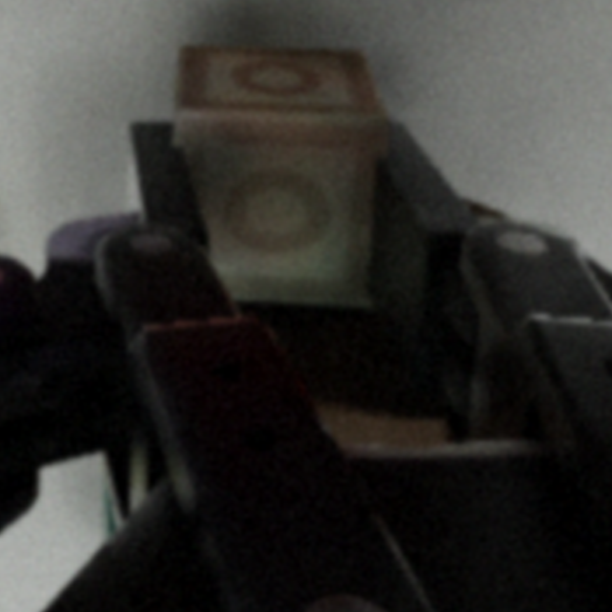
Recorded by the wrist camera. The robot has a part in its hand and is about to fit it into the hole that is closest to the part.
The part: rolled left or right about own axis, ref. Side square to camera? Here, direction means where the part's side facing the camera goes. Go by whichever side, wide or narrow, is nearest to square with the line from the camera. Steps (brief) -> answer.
Across its leading end, its midline runs from (172, 249) to (362, 259)
Square to the camera, that would run from (172, 245) to (363, 262)
So it's rolled about 4° right
Final answer: right

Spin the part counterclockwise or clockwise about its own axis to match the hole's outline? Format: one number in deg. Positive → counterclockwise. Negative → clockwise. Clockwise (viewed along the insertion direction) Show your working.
Across its leading end, its midline runs from (172, 249) to (362, 259)
Matched to the hole, that would run from (172, 254) to (360, 253)
So it's rolled about 7° clockwise
Final answer: 7

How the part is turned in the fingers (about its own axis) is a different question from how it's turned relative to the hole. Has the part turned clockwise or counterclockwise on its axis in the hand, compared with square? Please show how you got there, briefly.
Across its leading end, its midline runs from (172, 249) to (362, 259)
Square in the fingers, that would run from (172, 255) to (360, 253)
So it's rolled about 7° clockwise
Final answer: clockwise
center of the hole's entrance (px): (361, 271)
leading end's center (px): (266, 254)
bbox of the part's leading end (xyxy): [168, 206, 375, 310]
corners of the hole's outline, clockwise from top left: (248, 224), (429, 224), (494, 325), (281, 326)
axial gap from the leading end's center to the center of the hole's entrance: 2.4 mm
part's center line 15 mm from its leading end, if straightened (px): (271, 165)
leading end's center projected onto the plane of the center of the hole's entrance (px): (265, 267)
